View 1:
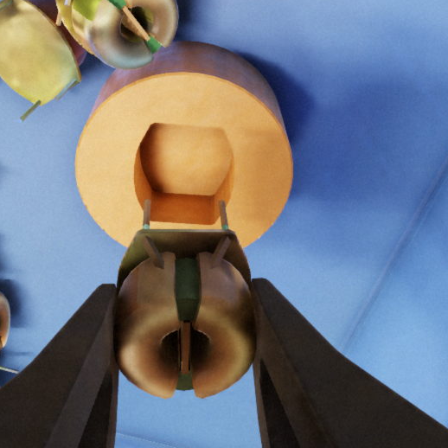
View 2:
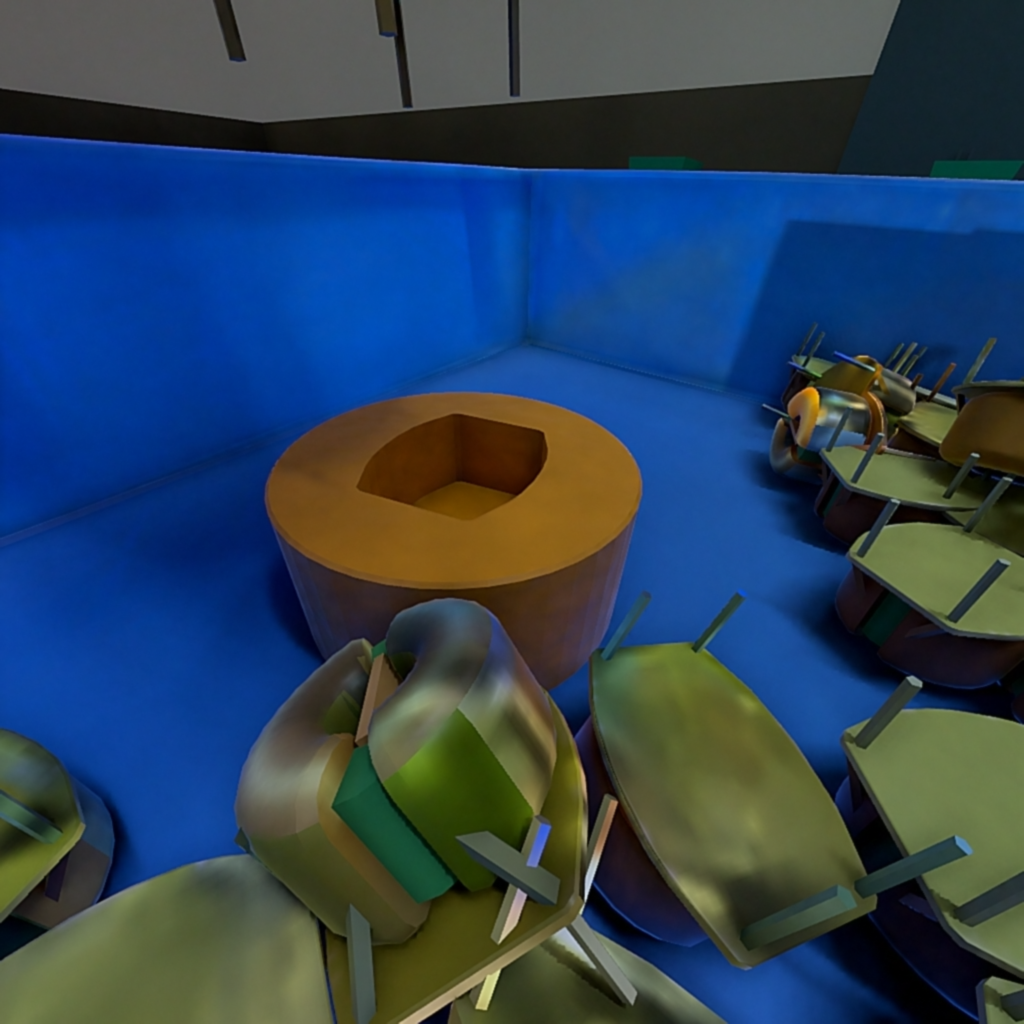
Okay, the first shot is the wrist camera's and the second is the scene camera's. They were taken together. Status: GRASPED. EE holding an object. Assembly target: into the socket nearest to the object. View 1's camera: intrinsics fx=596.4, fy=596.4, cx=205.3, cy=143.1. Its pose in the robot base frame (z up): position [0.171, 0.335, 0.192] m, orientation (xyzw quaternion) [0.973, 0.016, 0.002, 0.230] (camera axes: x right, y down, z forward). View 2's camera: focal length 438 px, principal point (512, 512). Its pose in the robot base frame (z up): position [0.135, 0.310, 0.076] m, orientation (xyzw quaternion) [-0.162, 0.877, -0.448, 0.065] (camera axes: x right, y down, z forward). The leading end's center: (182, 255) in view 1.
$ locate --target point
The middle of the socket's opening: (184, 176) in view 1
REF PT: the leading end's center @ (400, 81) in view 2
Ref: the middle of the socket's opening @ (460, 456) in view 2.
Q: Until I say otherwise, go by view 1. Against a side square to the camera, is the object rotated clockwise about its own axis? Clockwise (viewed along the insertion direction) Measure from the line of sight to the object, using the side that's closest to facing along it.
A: yes
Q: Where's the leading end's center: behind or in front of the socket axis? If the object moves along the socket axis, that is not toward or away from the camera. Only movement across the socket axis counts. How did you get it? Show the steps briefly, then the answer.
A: View 1: leading end at (182, 255), socket at (184, 176)
View 2: leading end at (400, 81), socket at (460, 456)
Let g be the gap along the axis, d the offset away from view 1's camera, and s the offset to the right in view 1
s ≈ 1.0 mm
In view 1 it looks 17.6 mm out along the axis: 0.5 g + 0.87 d - 0.01 s = 17.6
In view 2 it looks 39.8 mm out along the axis: 0.87 g + 0.42 d + 0.23 s = 39.8
Solving: g = 49.4 mm, d = -8.2 mm
Answer: in front
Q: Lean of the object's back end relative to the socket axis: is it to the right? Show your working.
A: Leading end at (182, 255)
20 mm back along its center line: (184, 318)
If it were straight, that would be at (178, 319)
The difference has a component of 6.0 px to the right
At about 5.2 px/mm, that's 6.0 / 5.2 = 1.2 mm
Its back end leans asin(1.2 / 20) = 3° that way, so its leading end points to the left
Answer: yes
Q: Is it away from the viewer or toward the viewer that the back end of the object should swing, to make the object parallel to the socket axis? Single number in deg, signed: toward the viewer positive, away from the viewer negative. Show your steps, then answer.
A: If it were straight, the object would be seen about 37° from end-on
It's seen about 37° from end-on
Its back end leans 37 - 37 = 0°
Answer: 0
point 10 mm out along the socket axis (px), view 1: (182, 193)
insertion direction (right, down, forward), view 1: [0.00, -0.45, 0.89]
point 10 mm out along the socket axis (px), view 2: (458, 405)
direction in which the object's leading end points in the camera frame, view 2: [0.02, 0.81, 0.58]
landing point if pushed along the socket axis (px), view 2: (434, 475)
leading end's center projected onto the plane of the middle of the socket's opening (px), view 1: (189, 153)
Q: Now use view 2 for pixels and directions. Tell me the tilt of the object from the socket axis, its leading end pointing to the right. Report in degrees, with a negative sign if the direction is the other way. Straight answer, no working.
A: 3
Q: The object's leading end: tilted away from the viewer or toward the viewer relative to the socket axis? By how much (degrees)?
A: toward, 1°
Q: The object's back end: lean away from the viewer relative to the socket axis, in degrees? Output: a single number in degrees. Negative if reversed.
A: 1
